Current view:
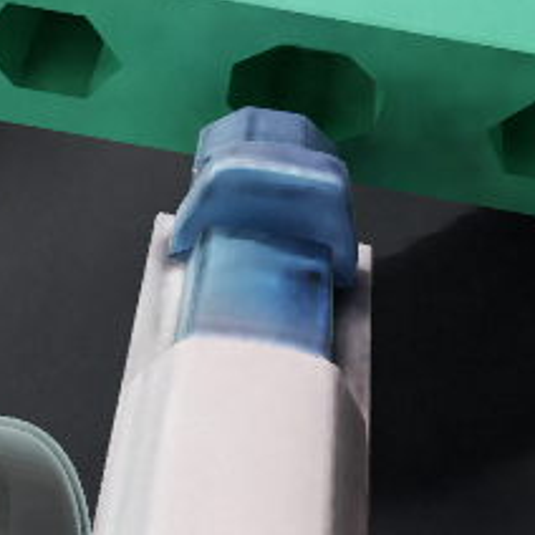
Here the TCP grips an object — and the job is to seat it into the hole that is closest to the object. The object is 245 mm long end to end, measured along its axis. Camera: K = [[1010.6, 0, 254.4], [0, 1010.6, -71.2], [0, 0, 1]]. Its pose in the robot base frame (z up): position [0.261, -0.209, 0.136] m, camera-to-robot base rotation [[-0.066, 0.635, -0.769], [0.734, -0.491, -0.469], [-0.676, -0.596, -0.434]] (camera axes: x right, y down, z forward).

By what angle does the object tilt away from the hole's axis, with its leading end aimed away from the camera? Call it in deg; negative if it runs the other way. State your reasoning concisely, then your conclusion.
Leading end at [266, 154]
30 mm back along its center line: [242, 382]
If it were straight, that would be at [232, 396]
The difference has a component of 13.8 px toward the camera
At about 4.06 px/mm, that's 13.8 / 4.06 = 3.4 mm
Its tail end leans asin(3.4 / 30) = 7° that way, so its leading end points away from the camera
Answer: +7
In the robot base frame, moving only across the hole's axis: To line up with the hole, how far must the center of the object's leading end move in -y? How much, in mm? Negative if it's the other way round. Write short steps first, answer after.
Move right ≈ 3.7 mm, along [0.06, 0.69, -0.72]
Move away from the camera ≈ -6.4 mm, along [-0.06, -0.72, -0.69]
y: 3.7 × 0.69 + -6.4 × -0.72 = 7.2 mm
Answer: -7.2
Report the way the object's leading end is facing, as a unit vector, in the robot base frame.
[-1.00, -0.02, -0.06]
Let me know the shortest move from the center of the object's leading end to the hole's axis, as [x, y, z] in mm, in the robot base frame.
[0.6, 7.1, 1.8]
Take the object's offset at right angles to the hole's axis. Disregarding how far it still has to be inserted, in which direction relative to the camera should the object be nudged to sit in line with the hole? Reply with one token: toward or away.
toward
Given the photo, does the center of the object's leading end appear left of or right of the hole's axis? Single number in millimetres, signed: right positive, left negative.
-3.7
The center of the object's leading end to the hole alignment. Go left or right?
Right
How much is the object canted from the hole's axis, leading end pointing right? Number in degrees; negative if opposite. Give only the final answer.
-2
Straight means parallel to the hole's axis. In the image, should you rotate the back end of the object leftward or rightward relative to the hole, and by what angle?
Leftward, 2°
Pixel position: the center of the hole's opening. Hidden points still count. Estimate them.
[303, 98]
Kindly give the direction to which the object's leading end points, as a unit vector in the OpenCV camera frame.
[0.09, -0.59, 0.80]
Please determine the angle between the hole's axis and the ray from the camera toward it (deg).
52 degrees
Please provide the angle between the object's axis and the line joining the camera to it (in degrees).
49 degrees
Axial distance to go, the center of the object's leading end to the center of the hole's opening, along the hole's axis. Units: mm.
4.7 mm
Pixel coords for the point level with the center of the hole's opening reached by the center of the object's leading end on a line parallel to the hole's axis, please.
[271, 124]
